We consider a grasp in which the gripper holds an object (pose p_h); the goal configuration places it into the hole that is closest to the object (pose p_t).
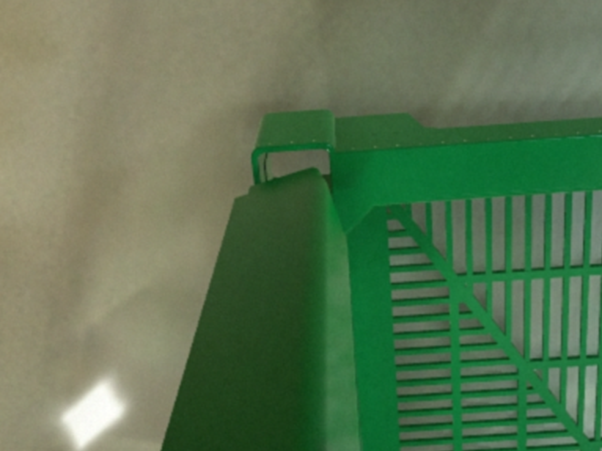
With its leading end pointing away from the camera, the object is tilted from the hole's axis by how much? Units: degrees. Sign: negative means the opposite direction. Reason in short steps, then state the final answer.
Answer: If it were straight, the object would be seen about 23° from end-on
It's seen about 20° from end-on
Its back end leans 23 - 20 = 3° nearer to the camera, so its leading end points further from the camera
=> 3
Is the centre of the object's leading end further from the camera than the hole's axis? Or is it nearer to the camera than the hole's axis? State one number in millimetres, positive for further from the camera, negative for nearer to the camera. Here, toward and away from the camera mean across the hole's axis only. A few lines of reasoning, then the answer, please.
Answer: Leading end at [295, 207], hole at [296, 184]
Gap along the axis ≈ 7.2 mm
Pushed straight in, it lands at [296, 195]
Its miss has a component of 10.5 px further from the camera
Scale that way ≈ 4.07 px/mm
Offset = 10.5 / 4.07 = 2.6 mm
=> 2.6
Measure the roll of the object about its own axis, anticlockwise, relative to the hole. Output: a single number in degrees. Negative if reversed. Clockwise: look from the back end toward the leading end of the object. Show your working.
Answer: Across its leading end, its midline runs from [261, 217] to [328, 197]
Matched to the hole, that would run from [259, 210] to [330, 204]
So it's rolled about 14° anticlockwise
=> 14
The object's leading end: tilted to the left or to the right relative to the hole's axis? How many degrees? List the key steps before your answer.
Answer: Leading end at [295, 207]
50 mm back along its center line: [285, 306]
If it were straight, that would be at [283, 323]
The difference has a component of 0.4 px to the right
At about 5.93 px/mm, that's 0.4 / 5.93 = 0.1 mm
Its back end leans asin(0.1 / 50) = 0° that way
=> 0 degrees
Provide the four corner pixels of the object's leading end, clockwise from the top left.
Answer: [249, 185], [317, 164], [339, 228], [273, 248]
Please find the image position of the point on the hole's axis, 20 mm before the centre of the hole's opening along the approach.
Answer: [292, 220]
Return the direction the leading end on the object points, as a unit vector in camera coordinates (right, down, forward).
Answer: [-0.01, -0.33, 0.95]
